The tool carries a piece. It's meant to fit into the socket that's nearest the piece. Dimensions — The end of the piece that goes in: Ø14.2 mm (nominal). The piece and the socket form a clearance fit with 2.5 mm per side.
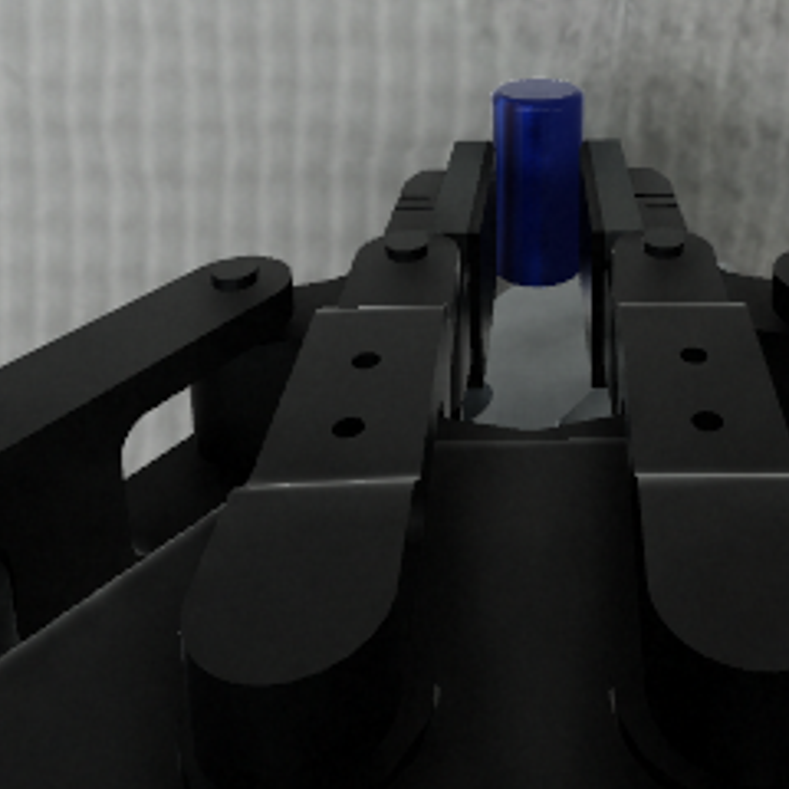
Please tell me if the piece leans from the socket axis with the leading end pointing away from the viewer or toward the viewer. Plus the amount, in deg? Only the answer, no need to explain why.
away, 8°

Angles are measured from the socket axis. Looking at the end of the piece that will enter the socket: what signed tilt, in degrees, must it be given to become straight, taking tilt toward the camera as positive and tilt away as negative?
8°

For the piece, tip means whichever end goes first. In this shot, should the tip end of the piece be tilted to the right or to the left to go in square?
It should be tilted to the right.
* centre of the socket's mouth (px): (433, 407)
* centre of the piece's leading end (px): (537, 267)
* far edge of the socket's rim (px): (432, 380)
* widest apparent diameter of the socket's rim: 124 px
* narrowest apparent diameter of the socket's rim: 54 px
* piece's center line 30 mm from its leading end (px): (537, 90)
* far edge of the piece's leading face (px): (532, 248)
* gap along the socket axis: 0.0179 m
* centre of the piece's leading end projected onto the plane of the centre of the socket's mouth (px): (558, 371)
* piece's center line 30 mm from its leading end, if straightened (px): (501, 88)
